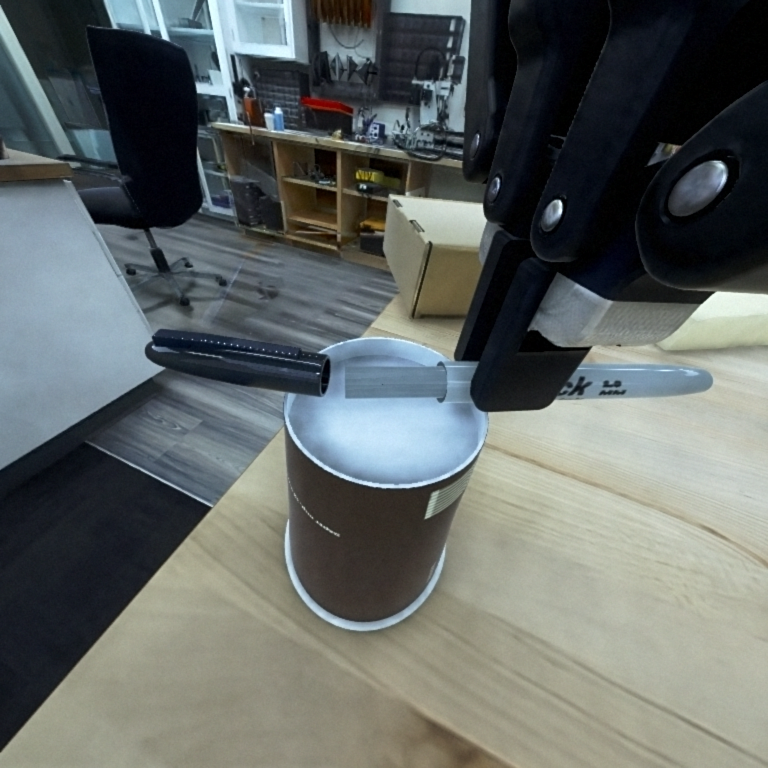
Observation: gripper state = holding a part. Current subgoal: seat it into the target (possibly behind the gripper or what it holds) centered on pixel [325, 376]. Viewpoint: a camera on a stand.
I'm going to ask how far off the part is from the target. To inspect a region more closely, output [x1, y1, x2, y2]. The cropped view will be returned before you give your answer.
[270, 260, 470, 460]
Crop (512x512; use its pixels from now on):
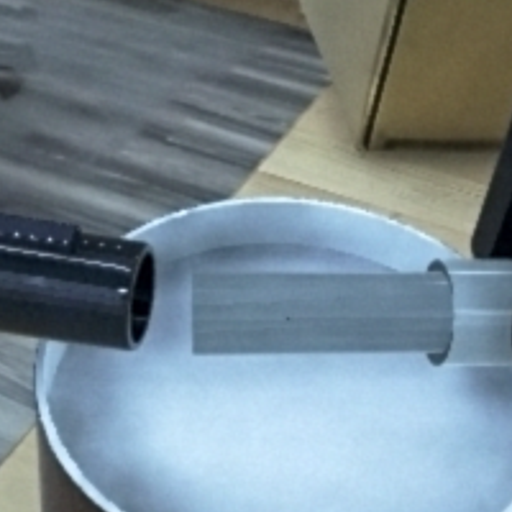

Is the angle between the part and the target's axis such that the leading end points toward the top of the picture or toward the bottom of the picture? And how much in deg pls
9 deg down

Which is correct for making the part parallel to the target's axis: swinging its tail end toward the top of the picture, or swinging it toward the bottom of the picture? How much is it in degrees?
9 deg down

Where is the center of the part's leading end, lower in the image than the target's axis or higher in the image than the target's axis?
Lower

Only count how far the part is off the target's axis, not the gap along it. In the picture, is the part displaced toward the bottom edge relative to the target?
Yes

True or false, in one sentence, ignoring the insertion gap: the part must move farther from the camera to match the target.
True, it must move farther from the camera.

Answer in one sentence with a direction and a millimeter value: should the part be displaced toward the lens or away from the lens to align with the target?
It should be displaced 4 mm away from the lens.

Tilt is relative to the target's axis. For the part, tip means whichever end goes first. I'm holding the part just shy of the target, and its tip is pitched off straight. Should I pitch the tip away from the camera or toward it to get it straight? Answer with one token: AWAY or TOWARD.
AWAY

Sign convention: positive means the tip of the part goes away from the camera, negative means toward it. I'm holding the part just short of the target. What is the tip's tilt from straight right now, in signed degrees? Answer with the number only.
-8

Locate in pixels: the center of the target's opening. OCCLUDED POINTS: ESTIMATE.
(142, 297)

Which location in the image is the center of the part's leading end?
(192, 314)

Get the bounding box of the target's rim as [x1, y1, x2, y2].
[129, 251, 154, 343]

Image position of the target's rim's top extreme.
(149, 251)

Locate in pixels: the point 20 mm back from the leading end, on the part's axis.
(376, 312)

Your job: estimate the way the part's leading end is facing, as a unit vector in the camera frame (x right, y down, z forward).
[-0.99, 0.01, -0.12]

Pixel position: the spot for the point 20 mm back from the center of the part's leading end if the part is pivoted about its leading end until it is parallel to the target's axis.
(379, 341)

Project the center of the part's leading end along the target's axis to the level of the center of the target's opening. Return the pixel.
(133, 305)
